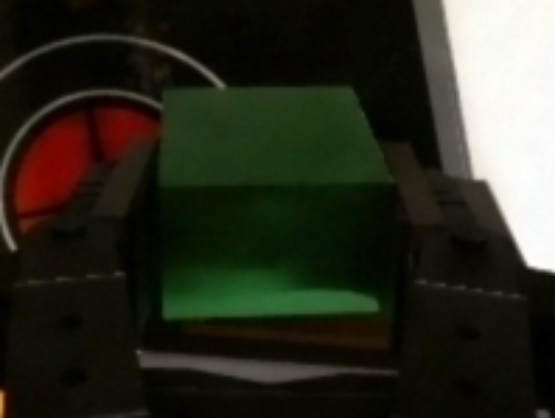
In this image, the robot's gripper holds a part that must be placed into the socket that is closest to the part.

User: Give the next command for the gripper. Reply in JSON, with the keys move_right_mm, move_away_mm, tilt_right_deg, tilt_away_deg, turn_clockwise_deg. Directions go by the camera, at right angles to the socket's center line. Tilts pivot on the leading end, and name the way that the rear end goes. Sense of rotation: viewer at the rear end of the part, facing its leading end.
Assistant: {"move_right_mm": 9.2, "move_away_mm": 4.1, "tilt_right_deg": 3, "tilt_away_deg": 2, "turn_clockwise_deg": 6}
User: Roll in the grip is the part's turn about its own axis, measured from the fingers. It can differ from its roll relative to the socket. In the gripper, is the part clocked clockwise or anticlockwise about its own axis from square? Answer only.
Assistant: Anticlockwise
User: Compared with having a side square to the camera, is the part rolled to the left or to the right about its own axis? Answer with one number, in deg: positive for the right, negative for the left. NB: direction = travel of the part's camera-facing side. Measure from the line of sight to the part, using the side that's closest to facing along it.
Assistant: 5.9
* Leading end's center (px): (263, 251)
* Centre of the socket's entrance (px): (309, 266)
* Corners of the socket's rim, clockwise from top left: (214, 206), (397, 220), (427, 342), (197, 324)
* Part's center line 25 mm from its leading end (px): (266, 134)
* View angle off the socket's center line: 56.5°
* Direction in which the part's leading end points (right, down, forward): [-0.02, 0.91, 0.42]
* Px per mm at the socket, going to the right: 5.1
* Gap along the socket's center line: 4.9 mm
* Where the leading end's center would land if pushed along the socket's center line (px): (261, 273)
